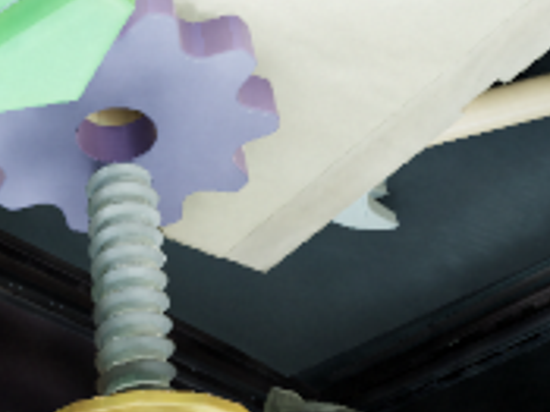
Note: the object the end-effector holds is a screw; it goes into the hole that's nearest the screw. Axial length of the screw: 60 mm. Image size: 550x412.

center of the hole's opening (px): (116, 136)
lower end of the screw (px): (118, 181)
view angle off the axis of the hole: 47°
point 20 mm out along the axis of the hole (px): (124, 231)
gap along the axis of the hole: 6.2 mm
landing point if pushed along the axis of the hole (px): (116, 153)

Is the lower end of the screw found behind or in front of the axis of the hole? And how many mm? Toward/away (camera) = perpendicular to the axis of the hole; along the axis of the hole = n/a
behind, 4.4 mm

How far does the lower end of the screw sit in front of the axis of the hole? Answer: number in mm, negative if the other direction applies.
-4.4

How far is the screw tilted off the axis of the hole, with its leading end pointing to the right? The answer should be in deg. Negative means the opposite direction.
0

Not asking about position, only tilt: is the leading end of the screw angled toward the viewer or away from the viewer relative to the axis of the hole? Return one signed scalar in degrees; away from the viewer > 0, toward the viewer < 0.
-1
